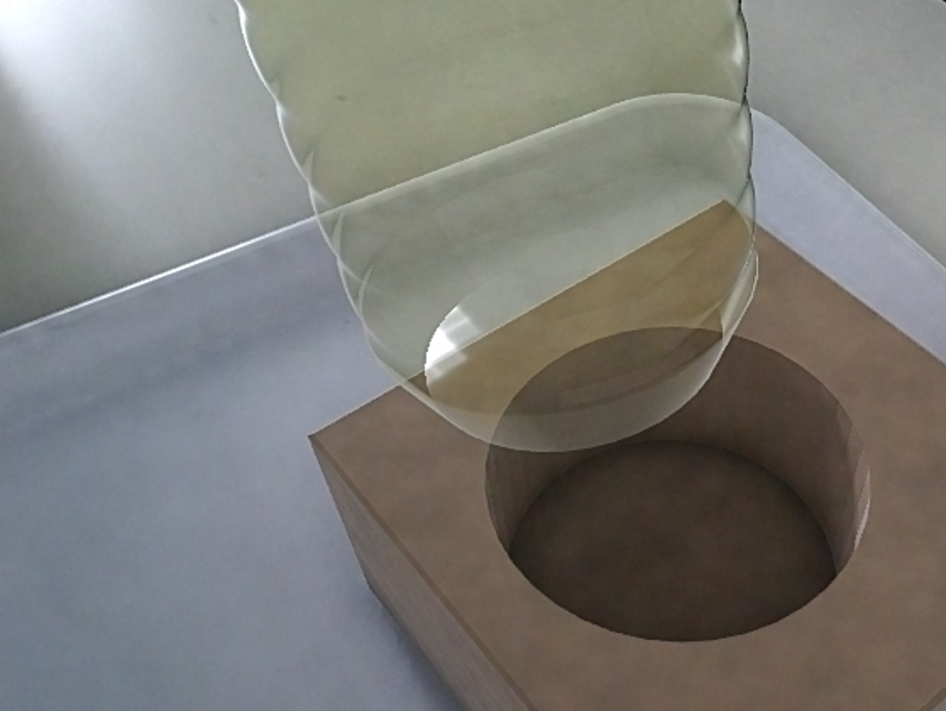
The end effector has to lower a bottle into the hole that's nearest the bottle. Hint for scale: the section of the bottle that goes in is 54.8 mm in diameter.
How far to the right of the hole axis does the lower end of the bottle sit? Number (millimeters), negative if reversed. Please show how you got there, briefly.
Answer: Bottom at (572, 342), hole at (677, 467)
Gap along the axis ≈ 9.9 mm
Pushed straight in, it lands at (575, 385)
Its miss has a component of 101.0 px left
Scale that way ≈ 6.68 px/mm
Offset = 101.0 / 6.68 = 15.1 mm
So: -15.1
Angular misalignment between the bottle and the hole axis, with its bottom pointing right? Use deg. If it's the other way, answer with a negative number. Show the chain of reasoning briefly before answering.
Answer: Bottom at (572, 342)
30 mm back along its center line: (533, 161)
If it were straight, that would be at (561, 176)
The difference has a component of 29.9 px left
At about 8.03 px/mm, that's 29.9 / 8.03 = 3.7 mm
Its top leans asin(3.7 / 30) = 7° that way, so its bottom points right
So: 7
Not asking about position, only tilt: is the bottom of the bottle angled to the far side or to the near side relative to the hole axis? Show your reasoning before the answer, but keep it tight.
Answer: If it were straight, the bottle would be seen about 43° from end-on
It's seen about 50° from end-on
Its top leans 50 - 43 = 7° to the far side, so its bottom points to the near side
So: near side
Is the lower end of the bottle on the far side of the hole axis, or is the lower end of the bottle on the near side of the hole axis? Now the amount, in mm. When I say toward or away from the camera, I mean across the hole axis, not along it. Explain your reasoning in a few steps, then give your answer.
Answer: Bottom at (572, 342), hole at (677, 467)
Gap along the axis ≈ 9.9 mm
Pushed straight in, it lands at (575, 385)
Its miss has a component of 81.8 px to the far side
Scale that way ≈ 5.27 px/mm
Offset = 81.8 / 5.27 = 15.5 mm
So: far side, 15.5 mm
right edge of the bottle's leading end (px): (727, 326)
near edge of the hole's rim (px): (684, 642)
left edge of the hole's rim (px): (484, 468)
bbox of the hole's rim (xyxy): [484, 327, 870, 641]
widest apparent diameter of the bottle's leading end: 309 px
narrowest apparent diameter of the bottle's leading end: 200 px
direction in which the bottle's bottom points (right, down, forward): [0.12, 0.68, 0.72]
